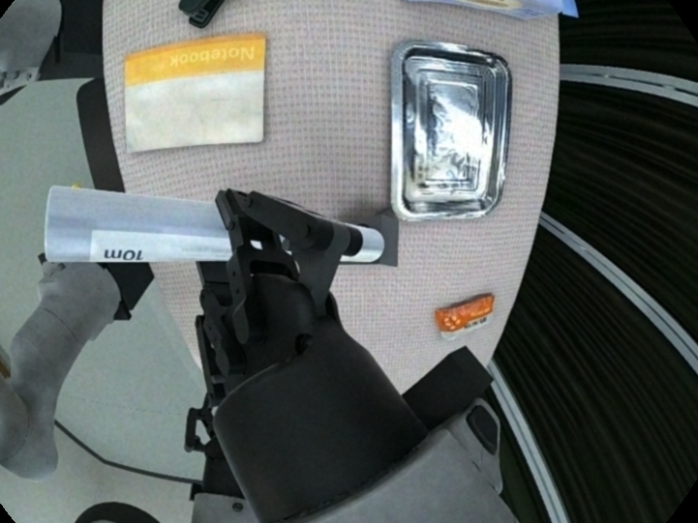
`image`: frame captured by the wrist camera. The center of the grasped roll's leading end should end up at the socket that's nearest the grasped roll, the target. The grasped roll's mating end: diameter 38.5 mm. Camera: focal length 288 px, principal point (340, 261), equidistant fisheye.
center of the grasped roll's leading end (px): (370, 245)
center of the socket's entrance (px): (360, 239)
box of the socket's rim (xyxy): [348, 223, 373, 254]
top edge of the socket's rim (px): (364, 223)
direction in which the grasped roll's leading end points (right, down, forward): [0.59, 0.00, 0.81]
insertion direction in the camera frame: [0.68, 0.10, 0.73]
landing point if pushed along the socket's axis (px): (374, 246)
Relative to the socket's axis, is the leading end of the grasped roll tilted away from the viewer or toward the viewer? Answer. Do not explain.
away
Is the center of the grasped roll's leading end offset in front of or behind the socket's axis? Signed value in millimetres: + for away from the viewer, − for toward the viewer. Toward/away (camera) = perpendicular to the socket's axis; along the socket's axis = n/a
-24.9
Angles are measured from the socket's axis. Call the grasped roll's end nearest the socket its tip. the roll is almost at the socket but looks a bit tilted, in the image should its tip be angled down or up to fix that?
its tip should be angled down.
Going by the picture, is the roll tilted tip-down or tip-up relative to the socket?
tip-up
